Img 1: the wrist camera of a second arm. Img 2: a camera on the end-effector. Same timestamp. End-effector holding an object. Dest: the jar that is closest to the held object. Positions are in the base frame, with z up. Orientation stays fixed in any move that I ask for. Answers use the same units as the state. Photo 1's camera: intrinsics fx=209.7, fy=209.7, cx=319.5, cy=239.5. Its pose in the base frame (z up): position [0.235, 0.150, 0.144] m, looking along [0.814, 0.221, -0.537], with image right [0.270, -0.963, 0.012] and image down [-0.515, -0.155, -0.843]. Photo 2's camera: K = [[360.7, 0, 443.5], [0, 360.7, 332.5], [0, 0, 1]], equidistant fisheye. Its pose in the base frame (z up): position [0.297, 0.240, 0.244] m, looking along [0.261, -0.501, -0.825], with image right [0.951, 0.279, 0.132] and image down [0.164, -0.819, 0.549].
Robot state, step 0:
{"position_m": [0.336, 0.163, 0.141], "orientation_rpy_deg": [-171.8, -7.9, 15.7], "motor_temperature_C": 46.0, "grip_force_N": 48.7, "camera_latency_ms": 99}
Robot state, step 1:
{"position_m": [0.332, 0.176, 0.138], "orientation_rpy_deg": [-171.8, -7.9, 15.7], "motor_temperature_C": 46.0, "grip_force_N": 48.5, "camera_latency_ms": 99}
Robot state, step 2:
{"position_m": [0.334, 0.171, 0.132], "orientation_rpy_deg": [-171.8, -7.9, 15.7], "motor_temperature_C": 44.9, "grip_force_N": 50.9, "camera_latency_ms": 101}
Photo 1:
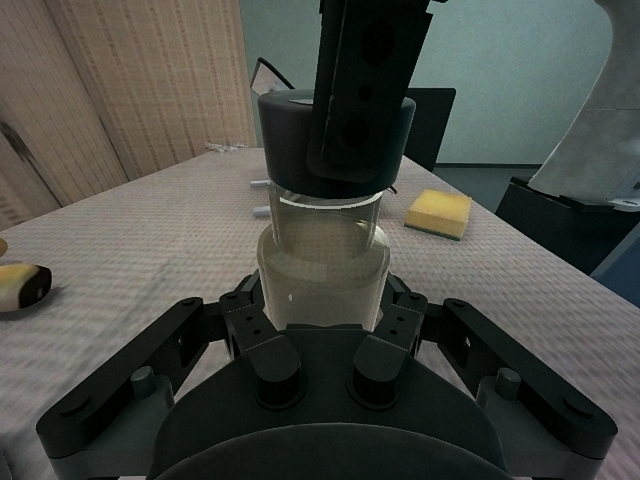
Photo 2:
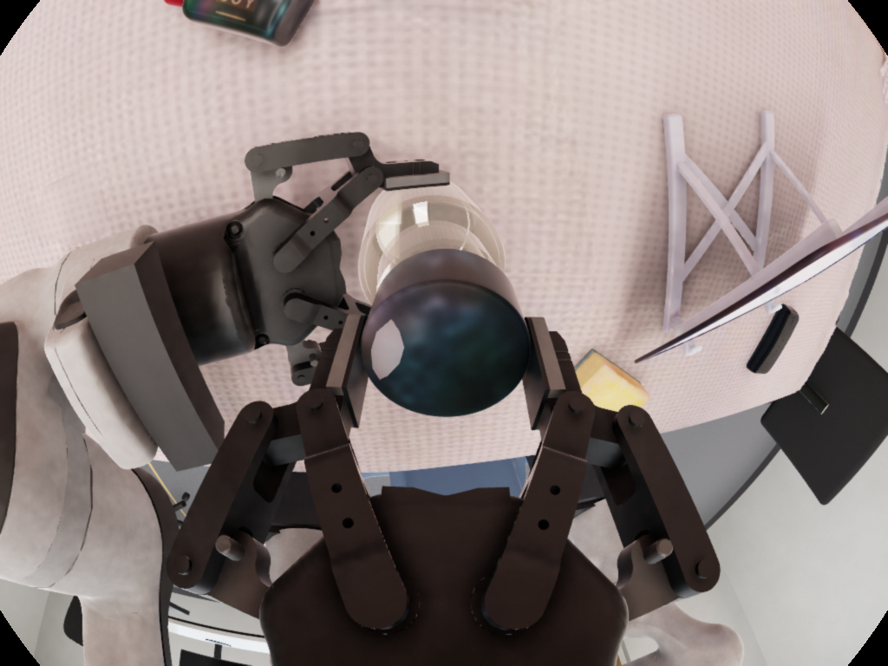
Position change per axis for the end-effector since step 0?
[-0.002, 0.008, -0.009]
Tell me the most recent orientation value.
[-171.8, -7.9, 15.7]
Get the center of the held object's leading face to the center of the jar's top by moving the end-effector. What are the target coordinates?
[0.332, 0.174, 0.124]
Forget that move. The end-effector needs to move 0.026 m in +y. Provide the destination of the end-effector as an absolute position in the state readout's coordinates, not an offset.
[0.334, 0.197, 0.132]
